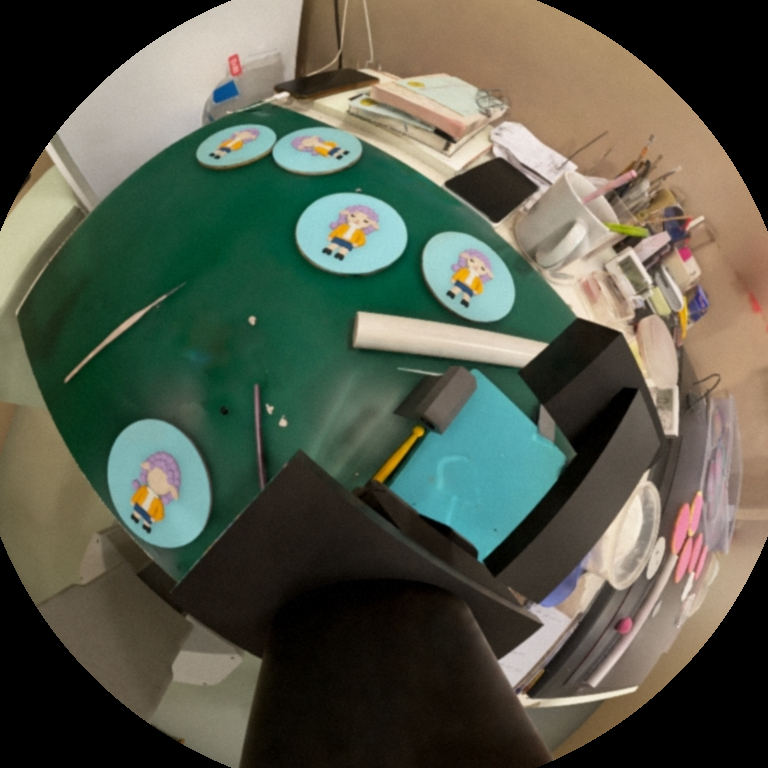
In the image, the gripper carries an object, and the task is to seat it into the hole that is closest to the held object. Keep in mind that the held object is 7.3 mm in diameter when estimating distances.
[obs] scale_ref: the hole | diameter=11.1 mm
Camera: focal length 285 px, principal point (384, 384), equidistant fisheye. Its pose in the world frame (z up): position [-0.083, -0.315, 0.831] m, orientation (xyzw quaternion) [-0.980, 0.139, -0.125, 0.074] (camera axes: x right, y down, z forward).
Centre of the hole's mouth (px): (427, 423)
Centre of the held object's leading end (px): (421, 425)
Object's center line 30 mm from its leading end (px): (390, 464)
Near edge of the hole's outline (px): (429, 421)
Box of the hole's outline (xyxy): [420, 417, 435, 429]
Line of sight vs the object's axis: 75.9°
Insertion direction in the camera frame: [0.65, -0.71, 0.28]
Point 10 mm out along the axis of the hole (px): (417, 436)
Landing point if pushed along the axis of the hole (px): (424, 423)

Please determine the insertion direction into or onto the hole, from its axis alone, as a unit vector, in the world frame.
[0.86, 0.52, 0.00]

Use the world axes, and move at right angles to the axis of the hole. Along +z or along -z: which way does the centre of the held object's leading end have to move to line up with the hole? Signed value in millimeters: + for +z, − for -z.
+5

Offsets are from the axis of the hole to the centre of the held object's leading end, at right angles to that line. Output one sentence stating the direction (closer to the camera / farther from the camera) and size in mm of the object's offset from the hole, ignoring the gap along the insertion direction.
The object is 4 mm farther from the camera.

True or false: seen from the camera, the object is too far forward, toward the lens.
False

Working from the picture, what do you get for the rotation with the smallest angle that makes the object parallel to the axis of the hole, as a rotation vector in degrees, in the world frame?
[0, 1, -1]

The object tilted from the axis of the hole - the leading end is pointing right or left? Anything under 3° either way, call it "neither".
neither
